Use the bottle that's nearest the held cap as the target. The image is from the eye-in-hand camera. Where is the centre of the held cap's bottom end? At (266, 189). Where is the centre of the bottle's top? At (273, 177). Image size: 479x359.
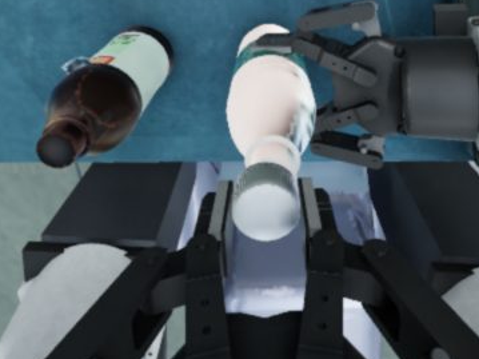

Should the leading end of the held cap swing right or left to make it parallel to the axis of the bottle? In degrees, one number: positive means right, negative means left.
-0.1
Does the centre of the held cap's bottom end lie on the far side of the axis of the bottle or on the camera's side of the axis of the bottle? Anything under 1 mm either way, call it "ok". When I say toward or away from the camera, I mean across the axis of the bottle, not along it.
ok
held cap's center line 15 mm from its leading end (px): (266, 209)
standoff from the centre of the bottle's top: 10.6 mm
